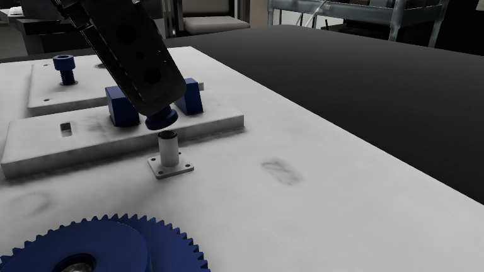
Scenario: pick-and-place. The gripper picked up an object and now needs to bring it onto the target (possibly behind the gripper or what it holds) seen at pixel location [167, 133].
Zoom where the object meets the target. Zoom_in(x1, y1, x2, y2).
zoom_in(110, 70, 210, 170)
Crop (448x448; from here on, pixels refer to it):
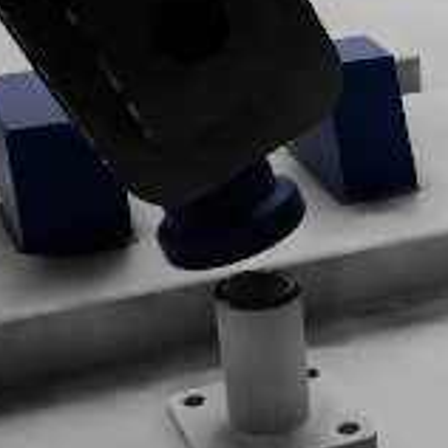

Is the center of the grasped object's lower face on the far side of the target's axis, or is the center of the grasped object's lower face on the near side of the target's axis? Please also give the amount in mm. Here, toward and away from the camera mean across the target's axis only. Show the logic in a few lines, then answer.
Lower end at (238, 235), target at (257, 286)
Gap along the axis ≈ 4.5 mm
Pushed straight on, it lands at (242, 275)
Its miss has a component of 11.9 px to the far side
Scale that way ≈ 4.43 px/mm
Offset = 11.9 / 4.43 = 2.7 mm
Answer: 2.7 mm to the far side

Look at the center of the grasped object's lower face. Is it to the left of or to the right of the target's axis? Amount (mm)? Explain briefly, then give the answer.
Lower end at (238, 235), target at (257, 286)
Gap along the axis ≈ 4.5 mm
Pushed straight on, it lands at (242, 275)
Its miss has a component of 13.5 px left
Scale that way ≈ 10.38 px/mm
Offset = 13.5 / 10.38 = 1.3 mm
Answer: 1.3 mm left
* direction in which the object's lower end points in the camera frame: [0.27, 0.85, 0.46]
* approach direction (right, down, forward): [-0.02, 0.89, 0.46]
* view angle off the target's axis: 64°
